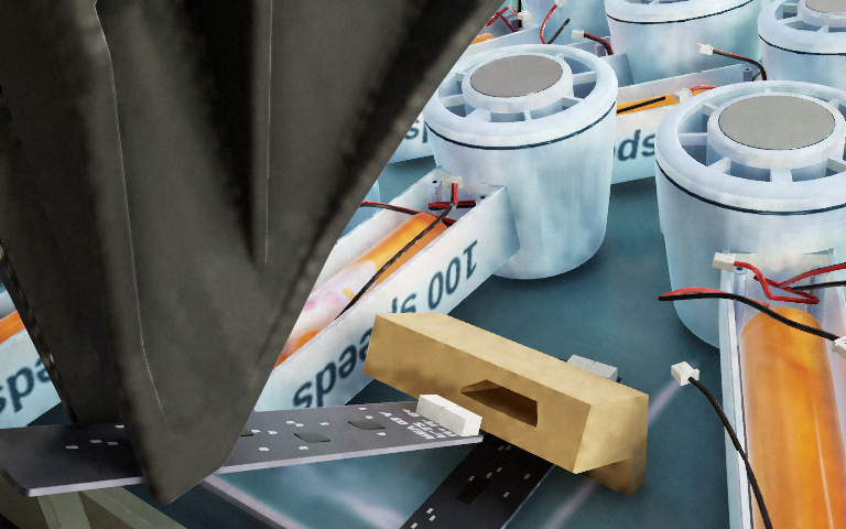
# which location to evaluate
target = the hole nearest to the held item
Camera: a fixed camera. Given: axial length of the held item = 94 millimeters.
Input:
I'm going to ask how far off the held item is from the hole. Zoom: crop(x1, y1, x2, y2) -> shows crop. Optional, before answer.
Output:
crop(210, 139, 600, 529)
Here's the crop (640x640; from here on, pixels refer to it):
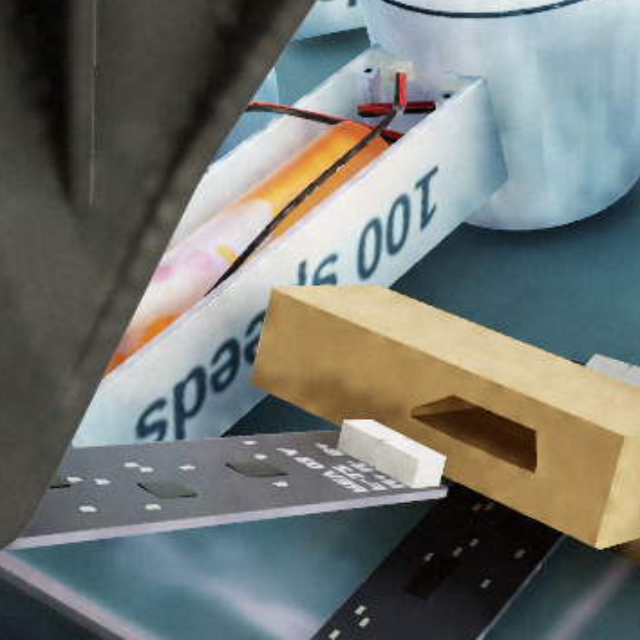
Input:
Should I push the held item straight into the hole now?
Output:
Not yet. Tilt the held item's back end 3° down in the image and 4° towards the camera, pivoting on its leading end. Move the held item 1 mm up in the image and 4 mm towards the camera. Then slide it straight in.
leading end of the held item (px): (395, 448)
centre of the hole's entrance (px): (475, 426)
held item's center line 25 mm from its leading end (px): (252, 460)
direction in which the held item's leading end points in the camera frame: [0.67, 0.06, 0.74]
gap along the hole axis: 13 mm
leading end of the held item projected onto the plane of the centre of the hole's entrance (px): (454, 439)
